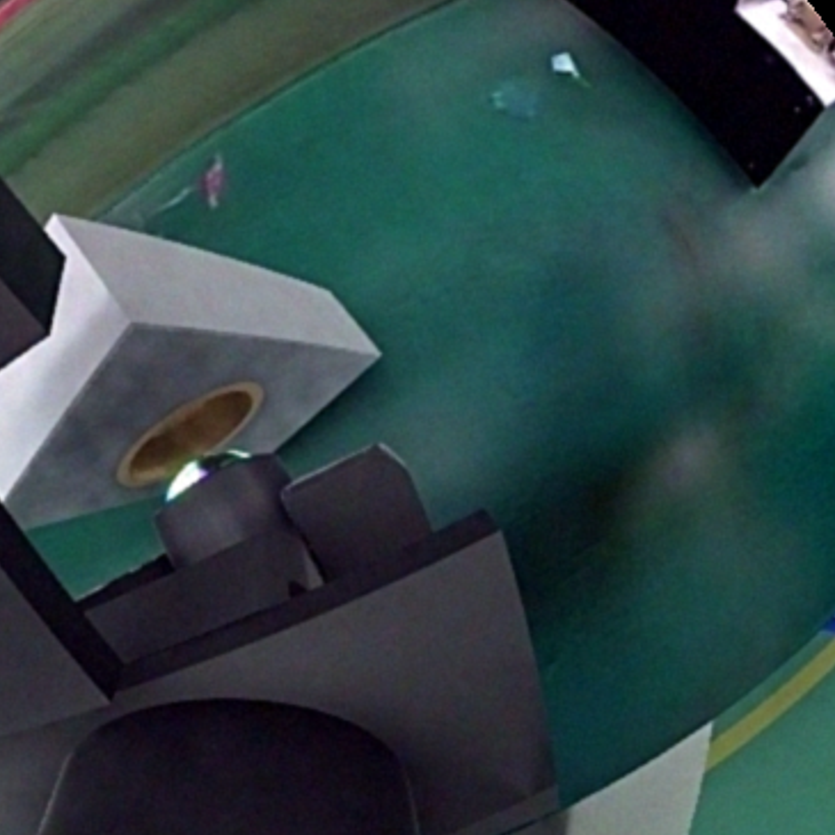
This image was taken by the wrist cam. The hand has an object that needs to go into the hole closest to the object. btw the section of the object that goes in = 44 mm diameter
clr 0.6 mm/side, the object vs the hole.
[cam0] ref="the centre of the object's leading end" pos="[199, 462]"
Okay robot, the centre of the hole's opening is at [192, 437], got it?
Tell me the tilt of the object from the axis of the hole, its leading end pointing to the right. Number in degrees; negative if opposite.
4
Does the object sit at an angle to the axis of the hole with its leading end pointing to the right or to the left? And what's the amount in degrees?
4° right
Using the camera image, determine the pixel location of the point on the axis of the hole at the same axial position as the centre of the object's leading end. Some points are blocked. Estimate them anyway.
[204, 456]
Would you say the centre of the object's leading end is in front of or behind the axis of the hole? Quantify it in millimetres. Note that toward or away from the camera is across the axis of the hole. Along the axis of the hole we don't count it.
Hard to tell from this view: somewhere between 5.0 mm in front and 5.0 mm behind. I'd look again from closer, or from another side.
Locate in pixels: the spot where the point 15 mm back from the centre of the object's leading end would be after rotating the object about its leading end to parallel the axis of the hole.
[225, 502]
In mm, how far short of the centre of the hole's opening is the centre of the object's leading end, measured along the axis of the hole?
7.2 mm
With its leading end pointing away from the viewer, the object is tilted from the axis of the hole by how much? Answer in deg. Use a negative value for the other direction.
1
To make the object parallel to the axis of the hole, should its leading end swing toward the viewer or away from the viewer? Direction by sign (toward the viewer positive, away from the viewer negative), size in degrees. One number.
1
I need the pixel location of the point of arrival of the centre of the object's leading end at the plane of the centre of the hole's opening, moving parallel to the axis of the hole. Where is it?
[187, 443]
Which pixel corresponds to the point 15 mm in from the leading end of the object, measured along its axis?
[222, 503]
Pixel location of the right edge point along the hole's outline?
[252, 398]
